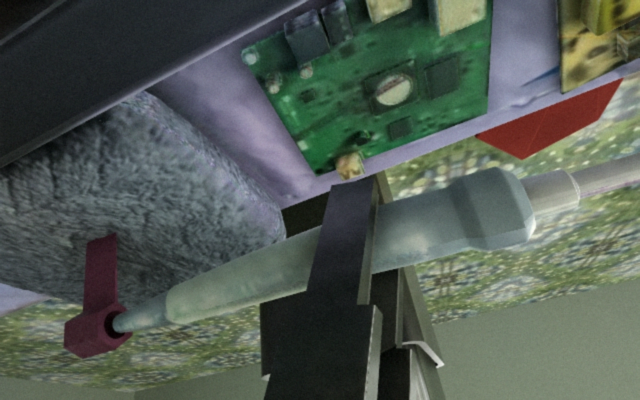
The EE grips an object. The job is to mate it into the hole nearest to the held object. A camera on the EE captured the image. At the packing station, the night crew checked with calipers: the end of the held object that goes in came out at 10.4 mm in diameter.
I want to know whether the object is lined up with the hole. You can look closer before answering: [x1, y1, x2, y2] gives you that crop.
[70, 280, 190, 400]
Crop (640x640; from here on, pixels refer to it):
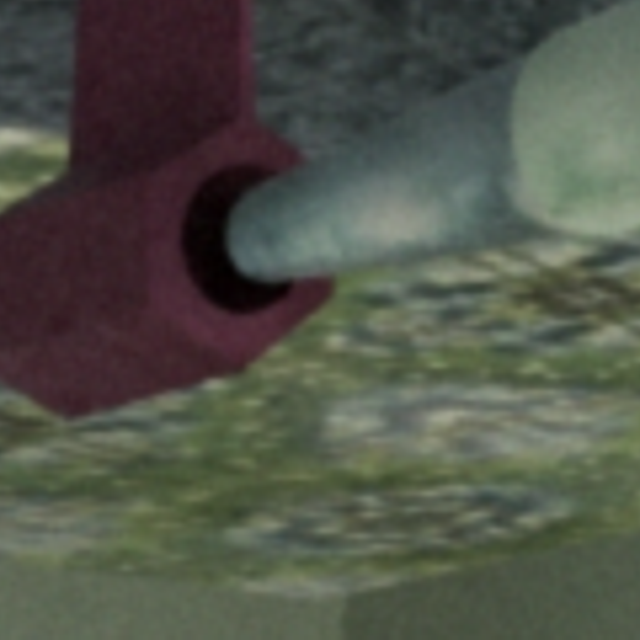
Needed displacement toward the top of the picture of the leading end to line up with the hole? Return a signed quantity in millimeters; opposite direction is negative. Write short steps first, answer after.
Leading end at (267, 233), hole at (246, 237)
Gap along the axis ≈ 2.1 mm
Pushed straight in, it lands at (247, 239)
Its miss has a component of 2.3 px toward the bottom of the picture
Scale that way ≈ 12.13 px/mm
Offset = 2.3 / 12.13 = 0.2 mm
Final answer: 0.2
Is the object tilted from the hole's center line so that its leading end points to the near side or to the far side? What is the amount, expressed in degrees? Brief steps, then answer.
If it were straight, the object would be seen about 44° from end-on
It's seen about 40° from end-on
Its rear end leans 44 - 40 = 4° to the near side, so its leading end points to the far side
Final answer: 4 degrees to the far side
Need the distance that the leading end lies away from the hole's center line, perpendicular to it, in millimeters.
0.2
